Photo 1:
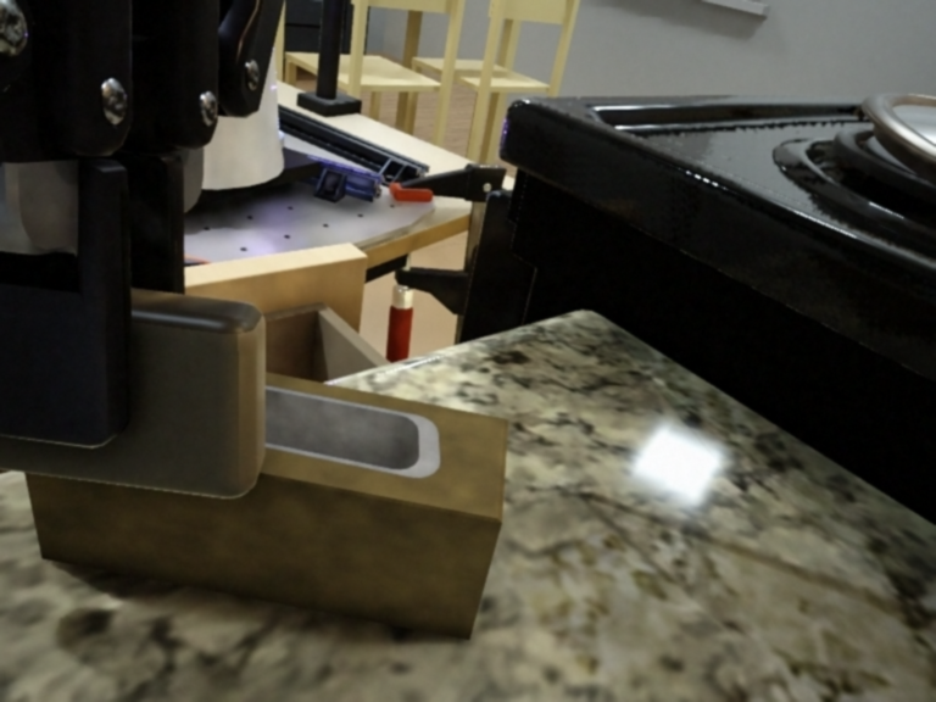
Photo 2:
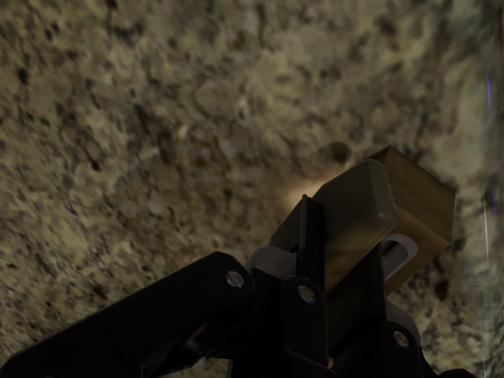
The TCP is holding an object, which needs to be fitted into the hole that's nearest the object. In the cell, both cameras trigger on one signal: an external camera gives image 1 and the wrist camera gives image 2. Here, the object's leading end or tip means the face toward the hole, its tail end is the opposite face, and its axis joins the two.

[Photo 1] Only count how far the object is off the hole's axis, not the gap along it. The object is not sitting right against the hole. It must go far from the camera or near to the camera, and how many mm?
Far from the camera, by 13.0 mm.

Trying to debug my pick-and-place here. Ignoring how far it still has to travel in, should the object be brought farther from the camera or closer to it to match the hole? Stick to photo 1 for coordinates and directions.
Farther

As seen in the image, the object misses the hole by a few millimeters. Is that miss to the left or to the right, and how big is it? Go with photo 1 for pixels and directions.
To the left, 29.3 mm

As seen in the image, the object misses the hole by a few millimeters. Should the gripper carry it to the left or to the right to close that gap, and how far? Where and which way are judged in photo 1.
To the right, 29.3 mm

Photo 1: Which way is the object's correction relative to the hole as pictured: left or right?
Right

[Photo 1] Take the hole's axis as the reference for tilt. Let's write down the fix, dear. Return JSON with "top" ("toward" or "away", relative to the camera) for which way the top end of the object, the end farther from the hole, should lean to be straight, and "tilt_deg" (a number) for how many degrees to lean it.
{"top": "toward", "tilt_deg": 15}

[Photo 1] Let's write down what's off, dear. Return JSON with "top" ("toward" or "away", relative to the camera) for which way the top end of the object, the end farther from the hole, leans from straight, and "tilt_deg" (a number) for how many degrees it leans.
{"top": "away", "tilt_deg": 15}
